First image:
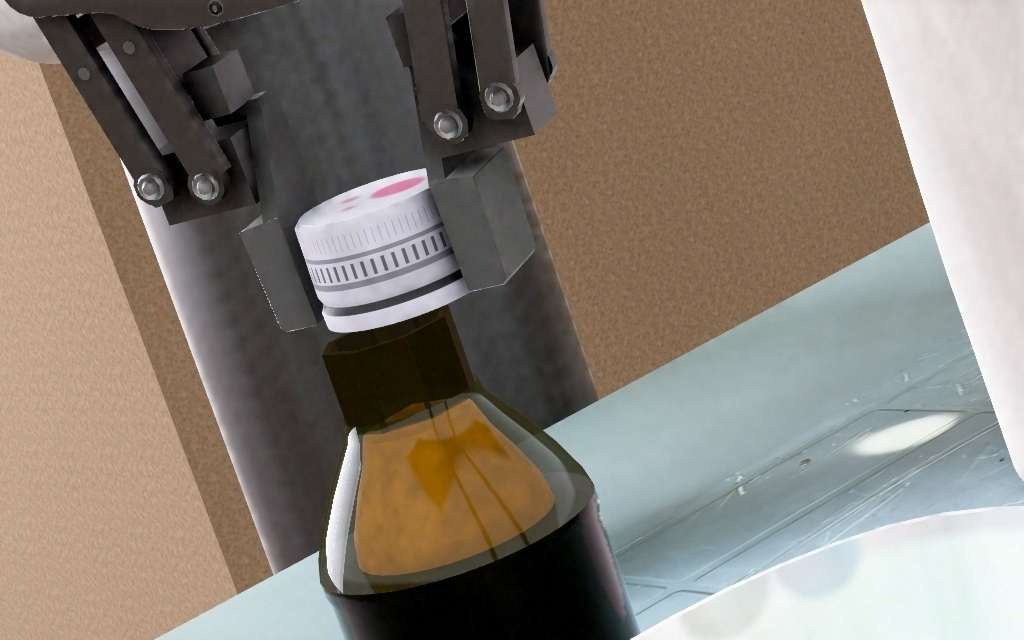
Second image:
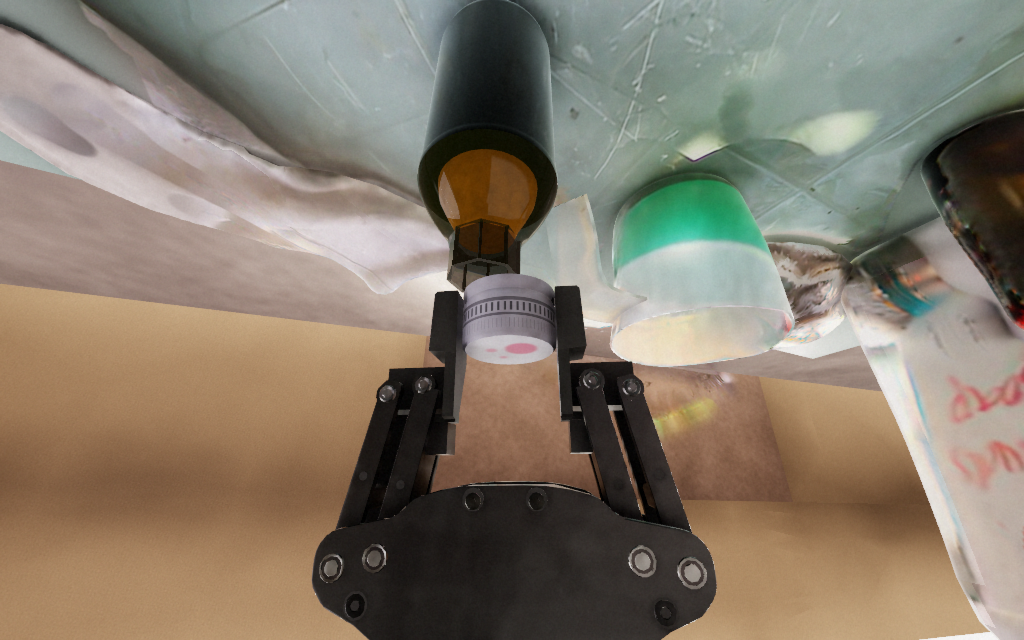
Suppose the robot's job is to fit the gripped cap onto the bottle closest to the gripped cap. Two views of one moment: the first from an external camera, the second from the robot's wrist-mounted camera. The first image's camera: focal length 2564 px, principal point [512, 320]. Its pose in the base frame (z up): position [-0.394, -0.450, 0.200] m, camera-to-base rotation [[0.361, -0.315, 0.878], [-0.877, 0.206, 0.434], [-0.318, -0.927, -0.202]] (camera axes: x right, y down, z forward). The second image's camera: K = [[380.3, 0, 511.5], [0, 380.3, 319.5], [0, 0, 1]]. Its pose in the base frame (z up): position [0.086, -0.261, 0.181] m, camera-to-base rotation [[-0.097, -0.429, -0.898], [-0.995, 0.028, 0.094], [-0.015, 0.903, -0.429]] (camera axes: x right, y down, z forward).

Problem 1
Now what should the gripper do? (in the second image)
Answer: Move the gripped cap 8 mm to the left and 2 mm toward the viewer. Then slide it straight on.
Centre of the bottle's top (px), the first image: [385, 330]
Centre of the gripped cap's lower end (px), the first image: [409, 298]
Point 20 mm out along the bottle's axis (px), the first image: [346, 220]
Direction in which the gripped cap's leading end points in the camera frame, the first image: [0.31, 0.92, 0.23]
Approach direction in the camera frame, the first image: [0.32, 0.93, 0.20]
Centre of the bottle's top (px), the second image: [483, 279]
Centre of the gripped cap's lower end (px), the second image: [509, 296]
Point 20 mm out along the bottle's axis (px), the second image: [480, 336]
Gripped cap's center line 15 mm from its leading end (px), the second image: [509, 340]
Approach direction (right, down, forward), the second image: [0.02, -0.90, 0.43]
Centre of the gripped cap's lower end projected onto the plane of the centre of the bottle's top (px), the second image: [509, 283]
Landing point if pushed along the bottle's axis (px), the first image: [419, 326]
